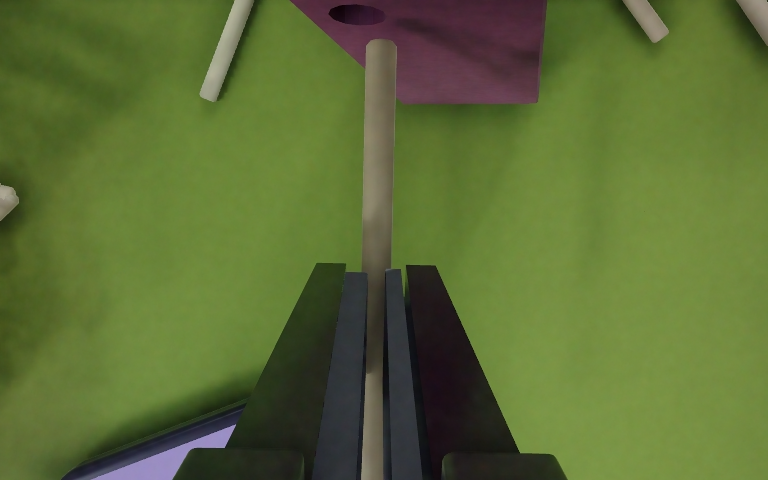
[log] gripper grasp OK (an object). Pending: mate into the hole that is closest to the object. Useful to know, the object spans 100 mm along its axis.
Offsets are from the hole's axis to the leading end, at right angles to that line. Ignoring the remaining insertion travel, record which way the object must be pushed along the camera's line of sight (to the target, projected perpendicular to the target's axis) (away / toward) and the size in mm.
Away, 1.7 mm

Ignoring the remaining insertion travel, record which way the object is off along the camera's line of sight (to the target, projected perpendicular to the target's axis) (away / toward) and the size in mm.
Toward, 1.7 mm

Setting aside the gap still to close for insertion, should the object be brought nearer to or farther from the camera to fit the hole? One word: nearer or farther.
farther

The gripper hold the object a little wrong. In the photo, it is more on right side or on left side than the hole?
Right side
